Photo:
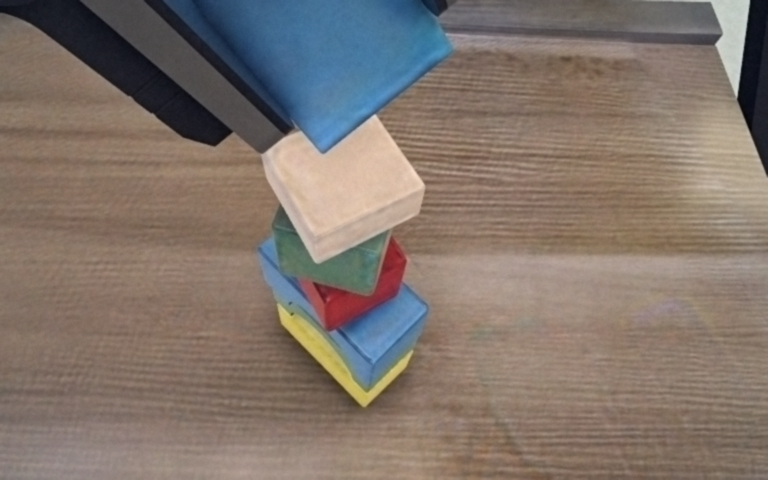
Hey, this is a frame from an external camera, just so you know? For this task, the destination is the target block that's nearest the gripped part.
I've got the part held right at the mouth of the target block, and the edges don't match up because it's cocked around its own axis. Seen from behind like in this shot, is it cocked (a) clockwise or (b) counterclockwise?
b

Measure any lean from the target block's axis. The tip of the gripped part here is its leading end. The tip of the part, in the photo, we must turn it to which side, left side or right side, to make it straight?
left

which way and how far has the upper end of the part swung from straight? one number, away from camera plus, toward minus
-18°

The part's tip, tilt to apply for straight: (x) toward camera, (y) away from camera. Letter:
x

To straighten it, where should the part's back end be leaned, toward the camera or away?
It should be leaned away from the camera.
